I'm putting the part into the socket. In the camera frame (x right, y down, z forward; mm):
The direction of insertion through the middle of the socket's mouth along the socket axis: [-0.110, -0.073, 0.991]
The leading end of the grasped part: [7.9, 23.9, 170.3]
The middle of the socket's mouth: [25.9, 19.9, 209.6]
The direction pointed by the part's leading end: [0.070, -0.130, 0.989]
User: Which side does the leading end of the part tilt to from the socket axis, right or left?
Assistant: Right

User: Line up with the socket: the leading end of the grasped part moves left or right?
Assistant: Right

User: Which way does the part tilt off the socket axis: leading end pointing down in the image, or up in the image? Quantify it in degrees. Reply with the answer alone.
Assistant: Up, 3.3°

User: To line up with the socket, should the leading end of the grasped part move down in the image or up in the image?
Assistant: Up
